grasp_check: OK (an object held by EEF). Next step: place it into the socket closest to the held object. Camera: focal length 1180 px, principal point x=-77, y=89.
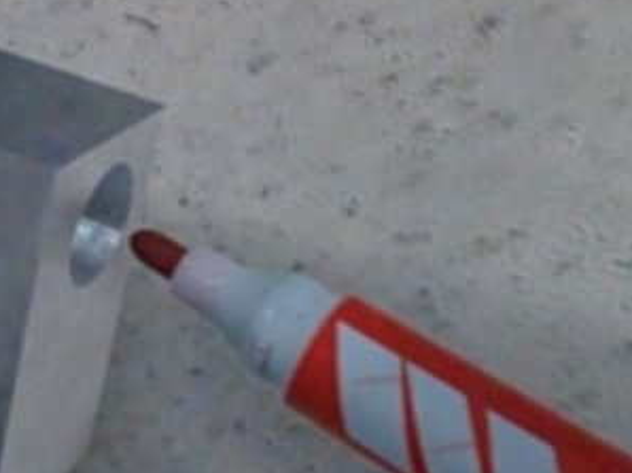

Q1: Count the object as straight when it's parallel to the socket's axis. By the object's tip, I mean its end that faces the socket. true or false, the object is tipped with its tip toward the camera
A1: false
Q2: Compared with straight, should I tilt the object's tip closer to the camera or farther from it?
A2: Closer to the camera.
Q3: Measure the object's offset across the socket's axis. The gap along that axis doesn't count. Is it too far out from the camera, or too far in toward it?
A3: Too far out from the camera, 7.7 mm.
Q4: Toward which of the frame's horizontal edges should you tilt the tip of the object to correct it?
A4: Toward the bottom edge
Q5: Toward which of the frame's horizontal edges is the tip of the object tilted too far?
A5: Toward the top edge
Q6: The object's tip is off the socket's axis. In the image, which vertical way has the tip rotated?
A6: Up
